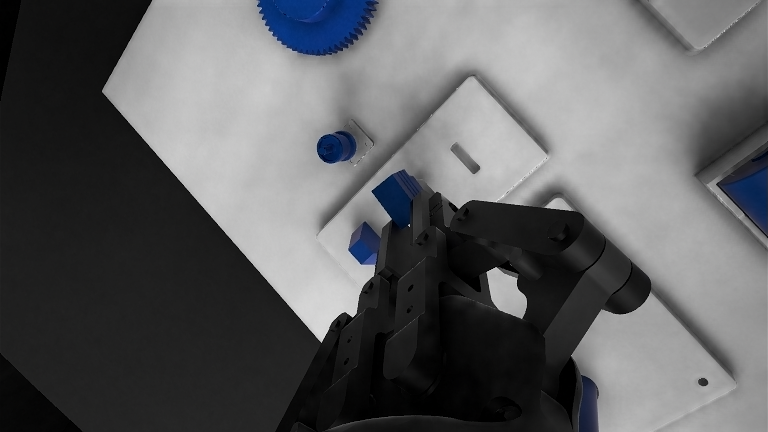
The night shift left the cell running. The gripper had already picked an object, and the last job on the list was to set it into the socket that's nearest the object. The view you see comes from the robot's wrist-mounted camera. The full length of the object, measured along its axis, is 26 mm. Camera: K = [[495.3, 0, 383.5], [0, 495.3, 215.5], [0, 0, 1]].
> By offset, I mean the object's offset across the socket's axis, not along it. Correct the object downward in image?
Yes
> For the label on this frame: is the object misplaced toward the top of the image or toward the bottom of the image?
Top
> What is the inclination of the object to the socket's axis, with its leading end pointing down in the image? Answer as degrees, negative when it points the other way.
1
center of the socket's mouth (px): (423, 195)
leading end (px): (414, 191)
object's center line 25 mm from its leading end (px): (396, 202)
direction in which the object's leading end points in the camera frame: [0.36, -0.22, 0.91]
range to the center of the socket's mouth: 24.0 cm
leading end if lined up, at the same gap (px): (418, 198)
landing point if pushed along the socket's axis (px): (419, 188)
